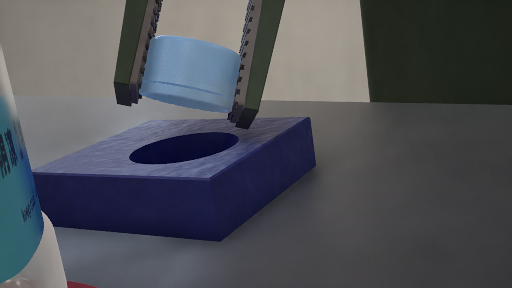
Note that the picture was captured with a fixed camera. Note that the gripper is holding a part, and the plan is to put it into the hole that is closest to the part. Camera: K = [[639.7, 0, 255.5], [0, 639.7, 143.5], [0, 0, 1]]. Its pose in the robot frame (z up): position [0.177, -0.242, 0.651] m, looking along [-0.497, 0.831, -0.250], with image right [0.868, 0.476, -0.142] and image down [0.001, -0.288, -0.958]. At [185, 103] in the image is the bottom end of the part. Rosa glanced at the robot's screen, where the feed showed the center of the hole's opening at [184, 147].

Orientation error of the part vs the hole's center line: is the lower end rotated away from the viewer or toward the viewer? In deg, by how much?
toward, 16°
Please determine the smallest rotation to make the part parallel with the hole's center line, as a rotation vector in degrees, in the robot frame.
[25, -8, 0]
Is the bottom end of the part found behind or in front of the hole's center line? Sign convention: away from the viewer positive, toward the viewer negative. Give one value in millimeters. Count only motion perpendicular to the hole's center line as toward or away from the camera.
0
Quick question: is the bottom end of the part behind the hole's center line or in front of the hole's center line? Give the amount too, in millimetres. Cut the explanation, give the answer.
0 mm
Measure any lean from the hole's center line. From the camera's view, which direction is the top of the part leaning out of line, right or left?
Right
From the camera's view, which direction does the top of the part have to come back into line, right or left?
Left
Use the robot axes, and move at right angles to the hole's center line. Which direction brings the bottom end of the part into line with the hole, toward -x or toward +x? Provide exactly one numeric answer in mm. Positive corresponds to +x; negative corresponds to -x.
-2
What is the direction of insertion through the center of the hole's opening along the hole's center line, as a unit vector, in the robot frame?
[0.00, 0.00, -1.00]
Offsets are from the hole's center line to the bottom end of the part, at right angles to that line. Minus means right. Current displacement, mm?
-3 mm
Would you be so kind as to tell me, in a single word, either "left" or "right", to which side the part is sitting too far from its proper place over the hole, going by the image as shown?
right
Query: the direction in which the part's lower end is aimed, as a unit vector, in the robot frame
[-0.13, -0.42, -0.90]
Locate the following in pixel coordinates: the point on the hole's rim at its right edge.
[238, 137]
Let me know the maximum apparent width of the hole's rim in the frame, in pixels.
111 px
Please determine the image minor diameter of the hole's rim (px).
26 px
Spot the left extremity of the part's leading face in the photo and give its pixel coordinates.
[138, 93]
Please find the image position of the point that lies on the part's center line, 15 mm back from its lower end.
[194, 58]
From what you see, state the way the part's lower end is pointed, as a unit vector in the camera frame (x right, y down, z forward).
[-0.19, 0.98, -0.05]
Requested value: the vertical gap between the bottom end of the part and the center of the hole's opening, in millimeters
15 mm
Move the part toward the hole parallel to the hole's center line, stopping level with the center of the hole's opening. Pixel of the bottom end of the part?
[193, 145]
